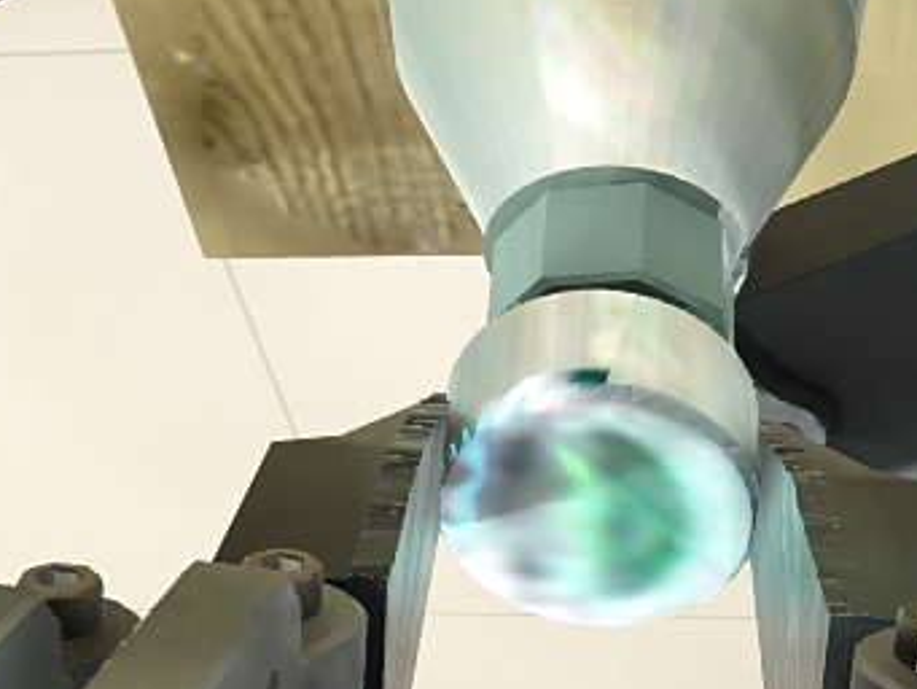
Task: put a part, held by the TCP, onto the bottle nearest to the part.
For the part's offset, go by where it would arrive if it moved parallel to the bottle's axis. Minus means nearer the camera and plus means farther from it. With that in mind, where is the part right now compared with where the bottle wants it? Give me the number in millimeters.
-1.9 mm
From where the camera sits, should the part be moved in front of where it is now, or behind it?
behind
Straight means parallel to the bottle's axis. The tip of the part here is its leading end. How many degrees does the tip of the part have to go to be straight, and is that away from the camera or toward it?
13.1°, toward the camera
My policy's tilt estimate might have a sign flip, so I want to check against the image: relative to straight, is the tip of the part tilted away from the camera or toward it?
The tip is tilted away from the camera.
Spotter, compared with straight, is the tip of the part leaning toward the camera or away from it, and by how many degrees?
Away from the camera, 13.1°
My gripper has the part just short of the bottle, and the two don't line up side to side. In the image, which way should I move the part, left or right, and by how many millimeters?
Right, 0.7 mm
